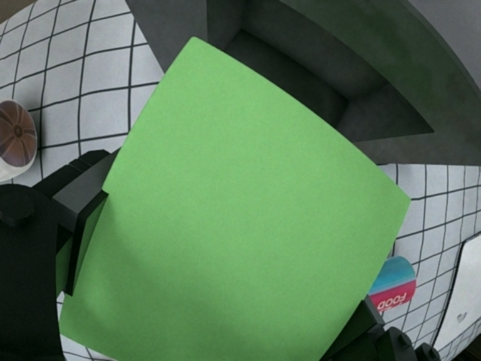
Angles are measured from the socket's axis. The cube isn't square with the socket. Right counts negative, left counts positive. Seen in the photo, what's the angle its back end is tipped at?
-3°
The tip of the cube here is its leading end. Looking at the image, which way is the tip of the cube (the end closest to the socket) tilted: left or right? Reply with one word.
left
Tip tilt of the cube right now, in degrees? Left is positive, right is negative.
+3°
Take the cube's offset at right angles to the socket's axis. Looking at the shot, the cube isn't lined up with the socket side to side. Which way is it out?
Right
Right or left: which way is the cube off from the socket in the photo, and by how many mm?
Right, 4.6 mm
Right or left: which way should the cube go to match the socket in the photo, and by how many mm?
Left, 4.6 mm
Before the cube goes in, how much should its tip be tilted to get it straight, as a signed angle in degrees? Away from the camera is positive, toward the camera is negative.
-3°
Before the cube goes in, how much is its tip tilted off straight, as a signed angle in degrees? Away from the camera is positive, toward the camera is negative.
+3°
